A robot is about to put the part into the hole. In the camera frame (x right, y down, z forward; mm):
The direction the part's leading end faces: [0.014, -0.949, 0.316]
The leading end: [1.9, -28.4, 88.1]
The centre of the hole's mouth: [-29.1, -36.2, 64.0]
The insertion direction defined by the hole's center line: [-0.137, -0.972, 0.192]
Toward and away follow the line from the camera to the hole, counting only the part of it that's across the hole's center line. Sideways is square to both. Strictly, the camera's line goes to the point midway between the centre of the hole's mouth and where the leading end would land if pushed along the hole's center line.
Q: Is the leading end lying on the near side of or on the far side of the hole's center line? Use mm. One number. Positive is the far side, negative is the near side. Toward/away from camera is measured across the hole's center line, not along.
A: 21.9
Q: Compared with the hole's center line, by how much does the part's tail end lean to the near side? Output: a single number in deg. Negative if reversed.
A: 6
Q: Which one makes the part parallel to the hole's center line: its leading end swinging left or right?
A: left
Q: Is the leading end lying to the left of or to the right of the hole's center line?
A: right
